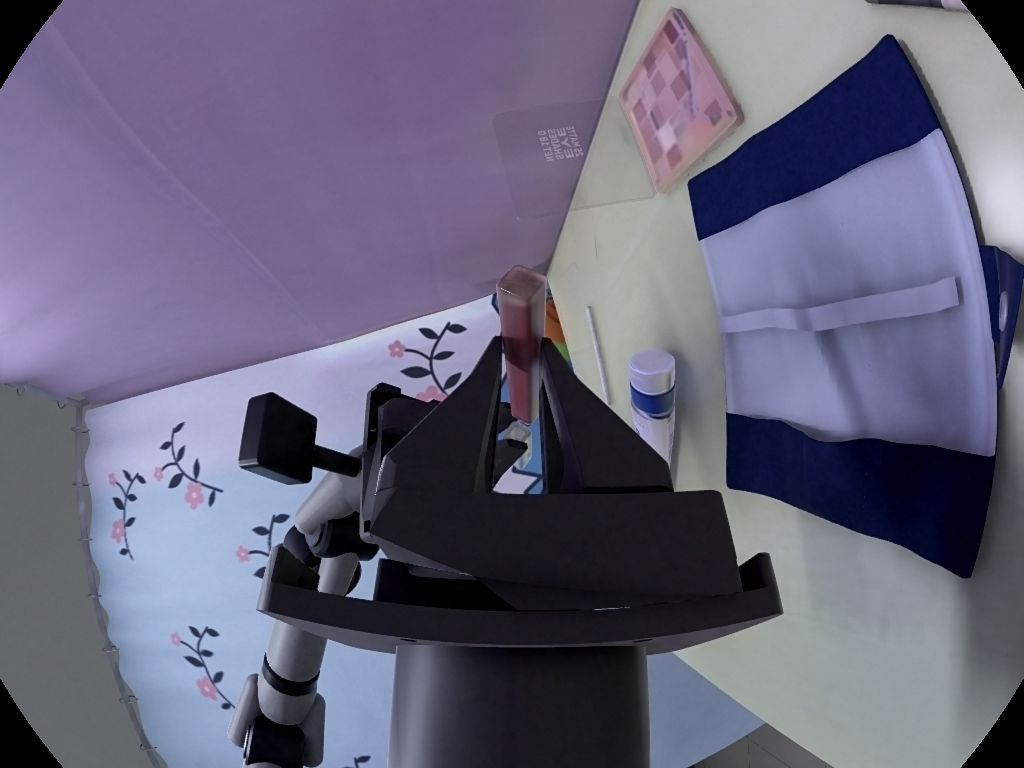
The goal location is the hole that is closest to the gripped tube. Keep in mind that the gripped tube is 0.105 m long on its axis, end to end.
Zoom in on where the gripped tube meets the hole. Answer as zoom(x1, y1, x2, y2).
zoom(480, 370, 580, 470)
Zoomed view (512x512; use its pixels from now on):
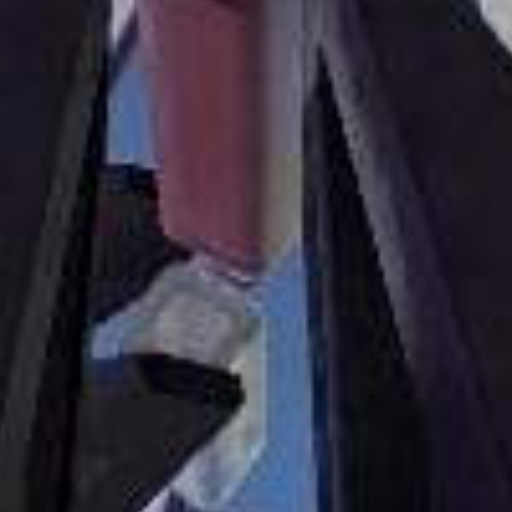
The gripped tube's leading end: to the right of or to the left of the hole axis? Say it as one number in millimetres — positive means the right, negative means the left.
5.7
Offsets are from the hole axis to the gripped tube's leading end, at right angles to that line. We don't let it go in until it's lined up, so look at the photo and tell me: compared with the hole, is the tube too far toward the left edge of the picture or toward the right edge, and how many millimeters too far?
Toward the right edge, 5.7 mm
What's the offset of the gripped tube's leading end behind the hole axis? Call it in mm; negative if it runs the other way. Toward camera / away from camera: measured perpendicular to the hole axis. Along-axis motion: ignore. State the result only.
6.2
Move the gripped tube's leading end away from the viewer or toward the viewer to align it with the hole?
Toward
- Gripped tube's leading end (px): (242, 256)
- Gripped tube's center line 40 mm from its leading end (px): (233, 73)
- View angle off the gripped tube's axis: 22.7°
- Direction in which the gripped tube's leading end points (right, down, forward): [0.05, 0.47, 0.88]
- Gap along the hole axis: 3.2 mm
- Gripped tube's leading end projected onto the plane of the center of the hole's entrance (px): (242, 269)
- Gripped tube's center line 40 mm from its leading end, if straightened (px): (235, 68)
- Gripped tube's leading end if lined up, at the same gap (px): (188, 317)
